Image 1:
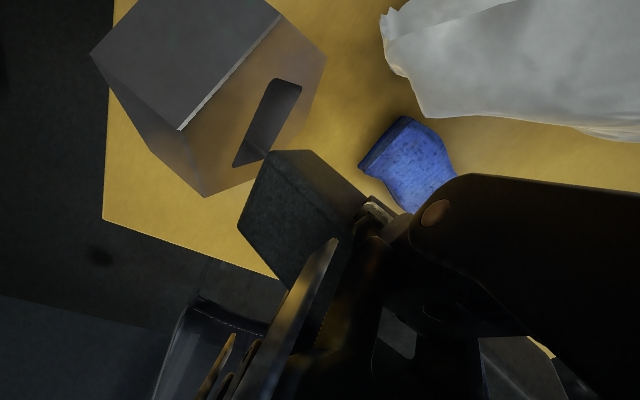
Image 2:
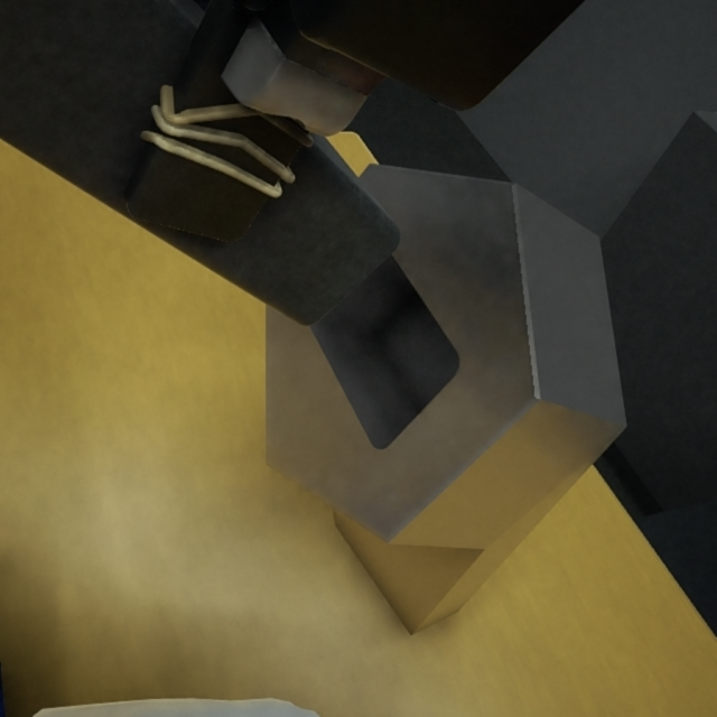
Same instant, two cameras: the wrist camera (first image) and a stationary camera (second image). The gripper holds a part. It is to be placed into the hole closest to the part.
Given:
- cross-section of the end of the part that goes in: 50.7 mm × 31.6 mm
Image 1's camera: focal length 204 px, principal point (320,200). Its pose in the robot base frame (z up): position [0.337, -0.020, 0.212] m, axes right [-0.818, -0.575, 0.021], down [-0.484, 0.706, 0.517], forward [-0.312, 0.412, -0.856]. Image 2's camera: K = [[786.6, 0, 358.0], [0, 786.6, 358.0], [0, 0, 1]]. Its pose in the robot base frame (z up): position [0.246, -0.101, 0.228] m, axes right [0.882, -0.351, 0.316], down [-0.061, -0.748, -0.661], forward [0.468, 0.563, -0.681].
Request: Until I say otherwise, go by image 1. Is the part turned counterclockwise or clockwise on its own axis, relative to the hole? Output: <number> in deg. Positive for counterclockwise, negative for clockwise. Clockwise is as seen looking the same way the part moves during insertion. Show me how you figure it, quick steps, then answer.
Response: Across its leading end, its midline runs from (256,217) to (289,147)
Matched to the hole, that would run from (254,218) to (291,147)
So it's rolled about 2° counterclockwise
Answer: 2
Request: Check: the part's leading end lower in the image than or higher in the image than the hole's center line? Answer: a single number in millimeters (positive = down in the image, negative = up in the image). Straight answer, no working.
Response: 22.8
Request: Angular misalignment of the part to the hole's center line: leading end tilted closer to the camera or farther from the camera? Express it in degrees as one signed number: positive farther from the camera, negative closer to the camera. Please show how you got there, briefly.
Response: If it were straight, the part would be seen about 75° from end-on
It's seen about 61° from end-on
Its tail end leans 75 - 61 = 14° closer to the camera, so its leading end points farther from the camera
Answer: 14
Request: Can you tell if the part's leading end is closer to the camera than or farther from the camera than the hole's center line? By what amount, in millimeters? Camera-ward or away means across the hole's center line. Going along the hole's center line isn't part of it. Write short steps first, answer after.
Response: Image 1: leading end at (271,186), hole at (267,127)
Image 2: leading end at (314,225), hole at (376,337)
Let g be the gap along the axis, d the offset away from image 1's camera, and s the offset downward in image 1
s ≈ 22.8 mm
In image 1 it looks 18.7 mm out along the axis: 0.9 g + 0.43 d - 0.05 s = 18.7
In image 2 it looks -21.3 mm across the axis (down is positive): 0.5 d - 0.87 s = -21.3
Solving: g = 23.4 mm, d = -2.9 mm
Answer: 2.9 mm closer
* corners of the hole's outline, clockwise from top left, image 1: (272,75), (304,87), (264,159), (229,169)
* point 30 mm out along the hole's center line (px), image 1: (309,162)
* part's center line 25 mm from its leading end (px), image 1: (302,219)
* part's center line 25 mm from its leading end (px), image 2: (251,173)
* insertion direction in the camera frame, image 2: [0.69, 0.20, 0.70]
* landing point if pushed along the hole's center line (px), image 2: (378,253)
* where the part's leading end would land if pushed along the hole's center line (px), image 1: (238,158)
